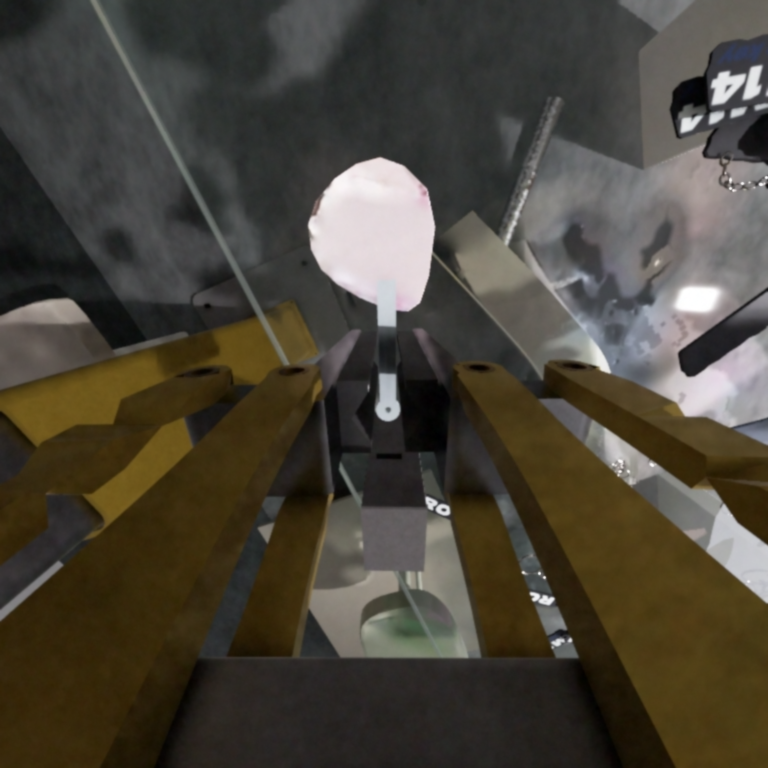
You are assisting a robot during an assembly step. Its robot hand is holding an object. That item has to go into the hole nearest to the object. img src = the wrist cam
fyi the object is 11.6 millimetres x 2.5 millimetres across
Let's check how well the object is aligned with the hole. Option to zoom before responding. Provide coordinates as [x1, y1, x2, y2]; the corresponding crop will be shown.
[300, 290, 500, 490]
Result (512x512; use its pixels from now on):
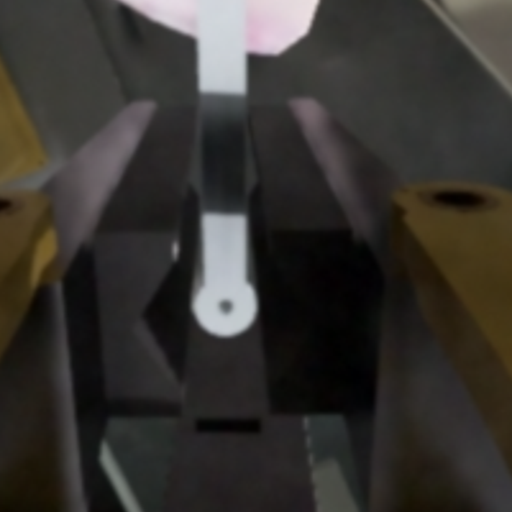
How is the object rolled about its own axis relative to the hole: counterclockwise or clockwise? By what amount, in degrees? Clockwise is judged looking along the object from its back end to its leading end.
1 degree counterclockwise
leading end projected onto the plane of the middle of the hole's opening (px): (226, 443)
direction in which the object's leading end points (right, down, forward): [0.02, 0.97, 0.24]
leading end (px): (225, 332)
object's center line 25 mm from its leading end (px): (224, 207)
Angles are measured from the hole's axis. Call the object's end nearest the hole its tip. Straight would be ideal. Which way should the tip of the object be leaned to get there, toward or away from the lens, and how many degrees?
Away from the lens, 8°
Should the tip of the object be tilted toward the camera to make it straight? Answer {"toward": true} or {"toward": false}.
{"toward": false}
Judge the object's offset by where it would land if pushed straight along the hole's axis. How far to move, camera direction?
6 mm away from the camera.
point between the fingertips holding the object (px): (223, 162)
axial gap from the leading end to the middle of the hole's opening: 26 mm
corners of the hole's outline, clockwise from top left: (195, 418), (260, 418), (261, 433), (194, 432)
